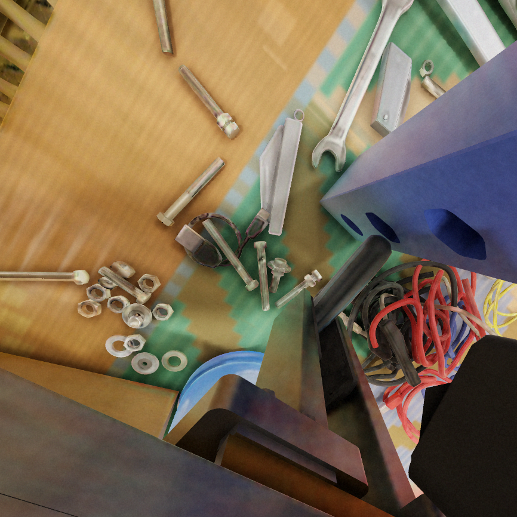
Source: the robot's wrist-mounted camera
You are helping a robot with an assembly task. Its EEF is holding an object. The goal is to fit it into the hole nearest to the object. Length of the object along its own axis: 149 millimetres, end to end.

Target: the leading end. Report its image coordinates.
(385, 239)
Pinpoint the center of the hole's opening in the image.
(382, 228)
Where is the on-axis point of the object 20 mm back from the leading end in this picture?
(357, 271)
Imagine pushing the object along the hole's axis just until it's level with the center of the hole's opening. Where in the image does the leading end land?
(388, 236)
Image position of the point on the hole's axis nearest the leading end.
(379, 231)
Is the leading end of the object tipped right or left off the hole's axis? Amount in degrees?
2° left
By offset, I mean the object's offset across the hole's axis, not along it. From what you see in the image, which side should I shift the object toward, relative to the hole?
The left
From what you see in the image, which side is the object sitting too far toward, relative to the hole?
The right
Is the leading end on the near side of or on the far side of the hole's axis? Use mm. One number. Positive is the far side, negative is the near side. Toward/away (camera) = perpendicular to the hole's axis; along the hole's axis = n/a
3.8
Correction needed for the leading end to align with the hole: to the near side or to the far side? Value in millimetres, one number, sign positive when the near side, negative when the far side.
3.8
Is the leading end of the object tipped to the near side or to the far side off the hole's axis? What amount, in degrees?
2° to the far side
